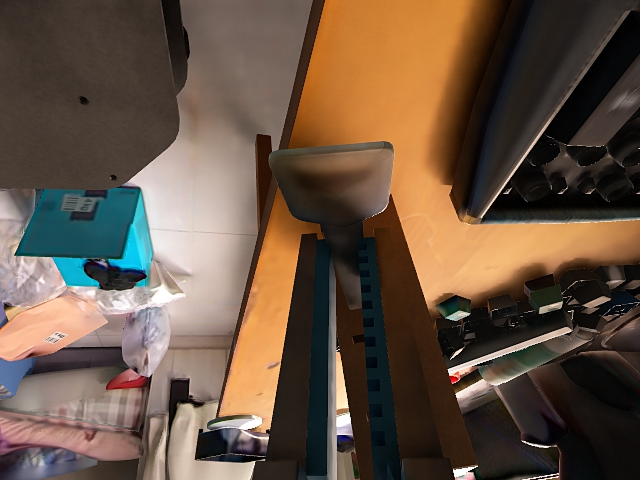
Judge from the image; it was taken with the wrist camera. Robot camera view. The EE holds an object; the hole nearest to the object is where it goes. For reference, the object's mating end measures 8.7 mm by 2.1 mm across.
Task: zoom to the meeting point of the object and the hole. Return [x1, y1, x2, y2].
[280, 210, 430, 360]
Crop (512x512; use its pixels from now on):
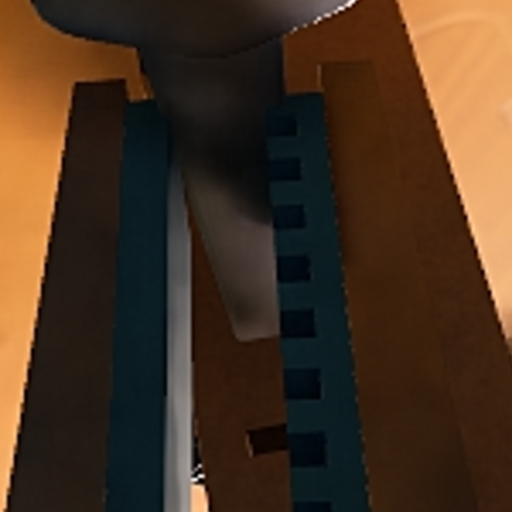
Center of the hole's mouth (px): (293, 435)
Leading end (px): (265, 331)
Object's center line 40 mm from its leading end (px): (216, 34)
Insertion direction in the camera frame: [0.16, 0.57, 0.81]
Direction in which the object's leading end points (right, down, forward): [0.16, 0.61, 0.78]
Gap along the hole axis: 22.7 mm
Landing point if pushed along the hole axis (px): (284, 426)

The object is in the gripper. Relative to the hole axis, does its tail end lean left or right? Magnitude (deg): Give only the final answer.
Right, 1°

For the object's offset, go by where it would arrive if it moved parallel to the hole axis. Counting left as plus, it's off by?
0.7 mm

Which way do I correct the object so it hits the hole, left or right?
right

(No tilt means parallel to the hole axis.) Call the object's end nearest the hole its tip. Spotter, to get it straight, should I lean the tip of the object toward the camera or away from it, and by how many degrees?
Away from the camera, 3°

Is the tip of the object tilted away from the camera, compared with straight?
No

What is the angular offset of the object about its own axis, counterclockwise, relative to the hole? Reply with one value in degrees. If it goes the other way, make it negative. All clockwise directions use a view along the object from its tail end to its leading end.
-7

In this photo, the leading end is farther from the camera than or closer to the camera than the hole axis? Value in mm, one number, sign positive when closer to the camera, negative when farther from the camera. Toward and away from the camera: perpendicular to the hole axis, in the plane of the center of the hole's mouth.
-1.0

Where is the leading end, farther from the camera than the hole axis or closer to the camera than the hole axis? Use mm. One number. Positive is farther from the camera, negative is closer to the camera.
+1.0
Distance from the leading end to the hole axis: 1.2 mm
